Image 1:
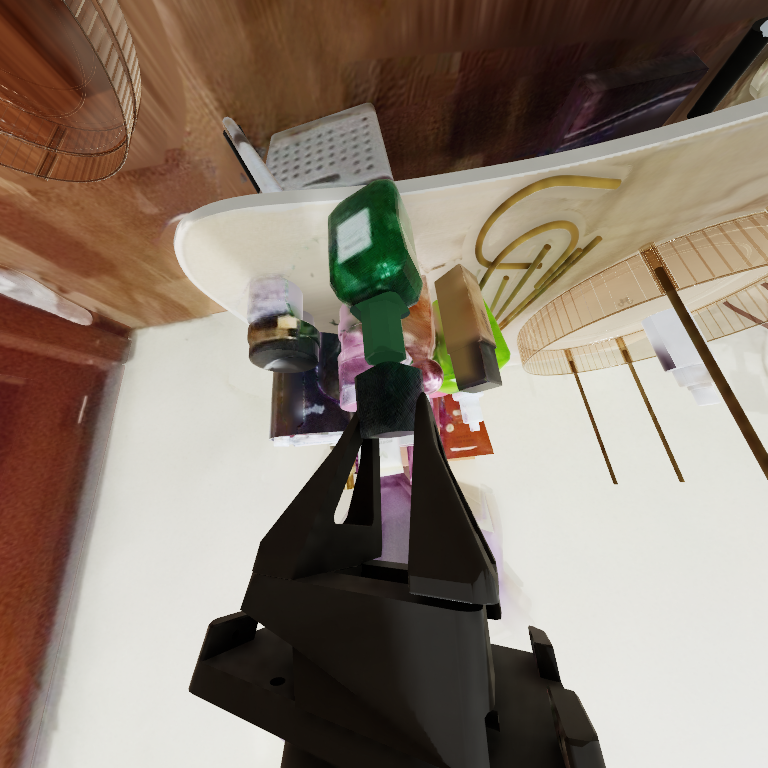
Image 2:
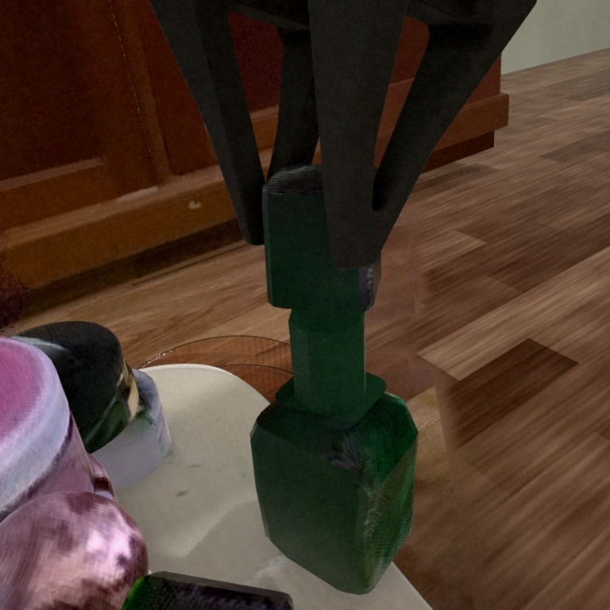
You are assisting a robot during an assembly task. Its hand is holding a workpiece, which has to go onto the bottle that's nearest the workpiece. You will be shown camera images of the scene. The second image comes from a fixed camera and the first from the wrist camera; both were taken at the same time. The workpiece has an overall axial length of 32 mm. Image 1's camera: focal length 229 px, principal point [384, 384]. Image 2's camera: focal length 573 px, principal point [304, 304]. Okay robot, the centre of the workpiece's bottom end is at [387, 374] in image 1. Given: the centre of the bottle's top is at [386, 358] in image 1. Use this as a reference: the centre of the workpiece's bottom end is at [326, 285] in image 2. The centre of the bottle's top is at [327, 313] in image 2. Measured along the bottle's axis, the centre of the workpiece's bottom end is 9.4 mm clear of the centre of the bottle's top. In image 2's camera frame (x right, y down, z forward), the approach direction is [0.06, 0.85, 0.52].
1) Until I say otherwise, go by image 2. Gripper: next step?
It's lined up and straight, so slide it straight on.
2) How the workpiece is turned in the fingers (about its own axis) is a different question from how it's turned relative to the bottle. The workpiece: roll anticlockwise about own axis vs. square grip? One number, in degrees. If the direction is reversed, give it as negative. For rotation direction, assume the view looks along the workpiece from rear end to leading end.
27
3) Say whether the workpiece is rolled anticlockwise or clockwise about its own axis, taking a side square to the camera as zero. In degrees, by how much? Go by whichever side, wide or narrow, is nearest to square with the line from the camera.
clockwise, 13°
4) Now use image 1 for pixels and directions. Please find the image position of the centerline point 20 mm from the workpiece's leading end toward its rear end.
[391, 411]
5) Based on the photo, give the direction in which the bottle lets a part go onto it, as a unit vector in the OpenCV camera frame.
[-0.10, -0.95, 0.29]
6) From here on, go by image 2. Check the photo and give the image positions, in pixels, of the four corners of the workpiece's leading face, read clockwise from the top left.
[288, 261], [383, 266], [371, 315], [262, 307]
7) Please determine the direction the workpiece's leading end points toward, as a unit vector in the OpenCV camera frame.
[0.06, 0.86, 0.51]
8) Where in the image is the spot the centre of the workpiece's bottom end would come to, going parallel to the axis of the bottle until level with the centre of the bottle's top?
[327, 313]
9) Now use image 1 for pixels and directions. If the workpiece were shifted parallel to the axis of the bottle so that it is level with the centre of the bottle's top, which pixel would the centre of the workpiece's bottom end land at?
[386, 358]
